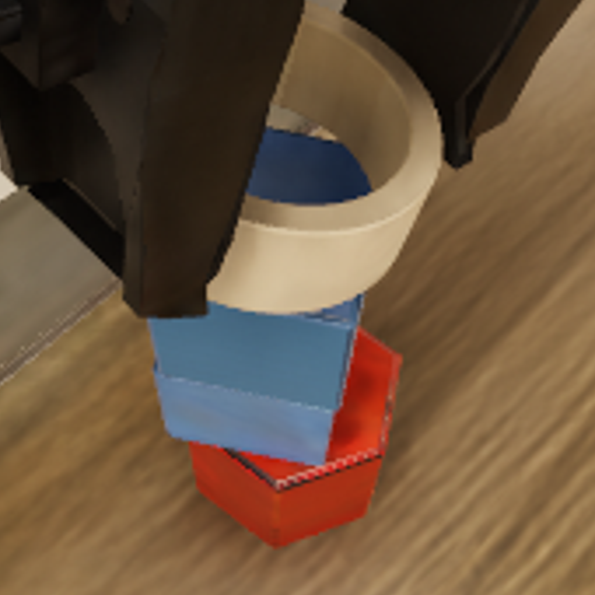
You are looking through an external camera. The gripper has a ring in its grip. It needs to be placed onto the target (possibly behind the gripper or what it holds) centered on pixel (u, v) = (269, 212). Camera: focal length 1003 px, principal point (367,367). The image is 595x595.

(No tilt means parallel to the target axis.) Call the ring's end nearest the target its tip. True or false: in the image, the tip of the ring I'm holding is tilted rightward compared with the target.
False

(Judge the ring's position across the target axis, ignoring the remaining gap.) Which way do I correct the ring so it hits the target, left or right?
right

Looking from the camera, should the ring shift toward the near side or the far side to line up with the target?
Far side

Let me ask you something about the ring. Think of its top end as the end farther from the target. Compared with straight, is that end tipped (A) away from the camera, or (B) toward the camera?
A

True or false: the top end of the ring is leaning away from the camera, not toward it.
True
